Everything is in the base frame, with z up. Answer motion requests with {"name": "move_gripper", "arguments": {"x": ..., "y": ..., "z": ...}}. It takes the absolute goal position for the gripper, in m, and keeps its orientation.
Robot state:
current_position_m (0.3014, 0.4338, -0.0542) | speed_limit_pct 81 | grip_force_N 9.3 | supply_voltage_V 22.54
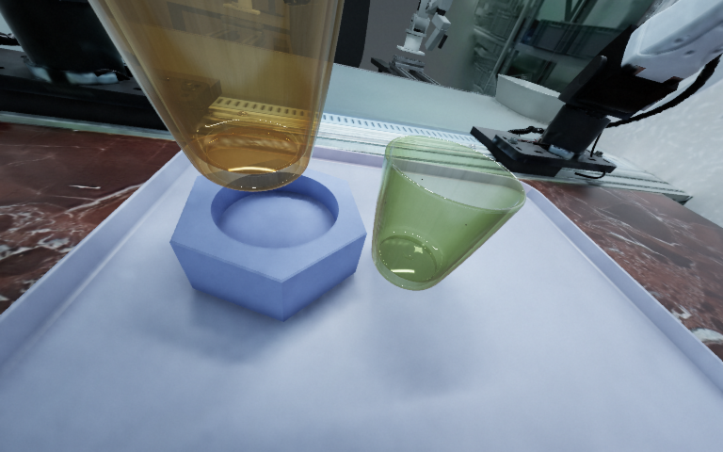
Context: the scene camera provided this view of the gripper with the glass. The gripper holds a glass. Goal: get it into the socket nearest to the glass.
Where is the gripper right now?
(0.3014, 0.4338, -0.0542)
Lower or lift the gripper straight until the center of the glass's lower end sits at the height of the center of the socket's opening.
{"name": "move_gripper", "arguments": {"x": 0.3014, "y": 0.4338, "z": -0.0692}}
